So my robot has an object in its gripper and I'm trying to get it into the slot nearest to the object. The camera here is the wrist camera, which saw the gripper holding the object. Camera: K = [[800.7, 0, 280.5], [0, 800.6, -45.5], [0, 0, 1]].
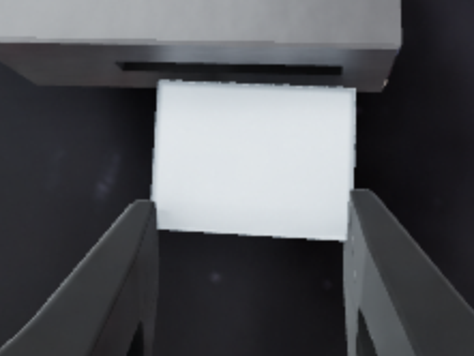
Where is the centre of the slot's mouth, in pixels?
(229, 68)

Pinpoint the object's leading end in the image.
(256, 84)

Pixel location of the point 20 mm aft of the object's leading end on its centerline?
(250, 233)

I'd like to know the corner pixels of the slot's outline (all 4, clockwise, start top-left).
(112, 61), (343, 65), (342, 75), (122, 71)

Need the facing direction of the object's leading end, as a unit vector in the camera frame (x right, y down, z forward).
[0.04, -0.99, 0.14]

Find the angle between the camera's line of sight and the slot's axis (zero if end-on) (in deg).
77 deg

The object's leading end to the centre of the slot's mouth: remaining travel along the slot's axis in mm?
1.6 mm

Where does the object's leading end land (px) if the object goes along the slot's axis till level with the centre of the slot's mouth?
(257, 73)

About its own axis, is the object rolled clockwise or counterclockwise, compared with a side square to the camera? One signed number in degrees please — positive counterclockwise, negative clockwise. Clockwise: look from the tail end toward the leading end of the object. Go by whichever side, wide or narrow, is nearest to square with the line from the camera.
8

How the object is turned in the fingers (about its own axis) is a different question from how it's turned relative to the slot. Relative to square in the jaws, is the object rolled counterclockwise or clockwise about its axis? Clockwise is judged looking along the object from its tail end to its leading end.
Counterclockwise

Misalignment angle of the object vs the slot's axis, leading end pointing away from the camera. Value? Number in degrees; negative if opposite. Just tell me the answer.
-13

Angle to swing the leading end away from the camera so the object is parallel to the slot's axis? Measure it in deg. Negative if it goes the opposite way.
13
